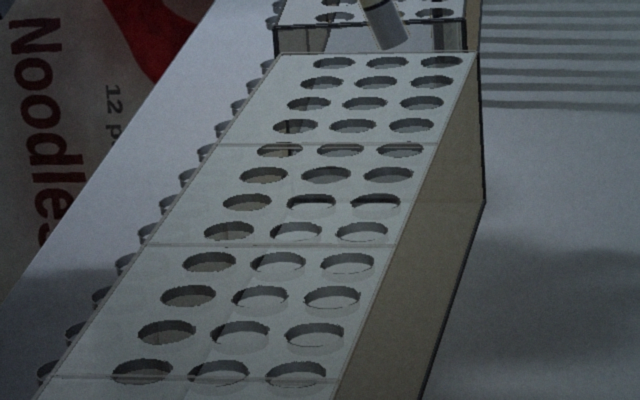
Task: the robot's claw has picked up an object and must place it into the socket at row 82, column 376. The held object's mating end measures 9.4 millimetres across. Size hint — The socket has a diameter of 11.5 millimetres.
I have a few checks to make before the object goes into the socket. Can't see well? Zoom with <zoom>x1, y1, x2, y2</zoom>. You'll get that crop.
<zoom>340, 0, 500, 160</zoom>
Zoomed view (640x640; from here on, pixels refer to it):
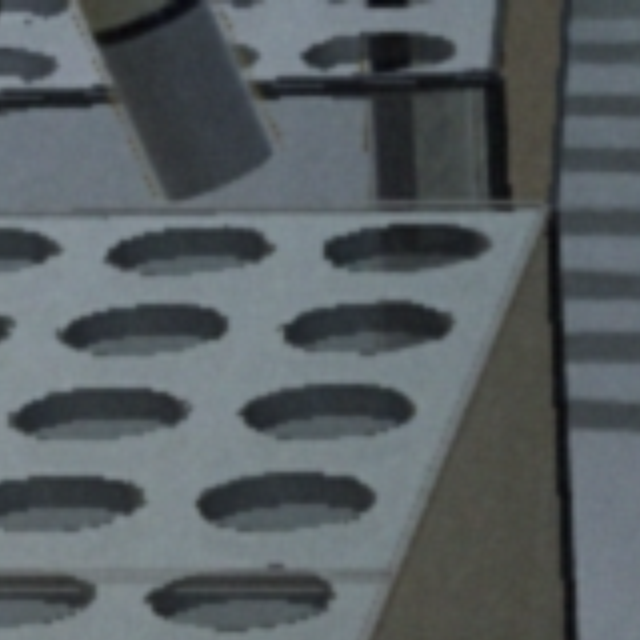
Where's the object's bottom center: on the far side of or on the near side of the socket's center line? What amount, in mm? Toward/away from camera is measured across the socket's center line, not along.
1.0 mm to the near side
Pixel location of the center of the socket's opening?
[145, 331]
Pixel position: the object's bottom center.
[220, 175]
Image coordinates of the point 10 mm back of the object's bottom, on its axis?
[162, 44]
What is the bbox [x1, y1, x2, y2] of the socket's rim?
[62, 307, 230, 355]
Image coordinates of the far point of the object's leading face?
[220, 159]
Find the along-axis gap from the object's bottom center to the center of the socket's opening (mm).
11.1
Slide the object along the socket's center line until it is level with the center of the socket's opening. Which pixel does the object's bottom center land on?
[229, 330]
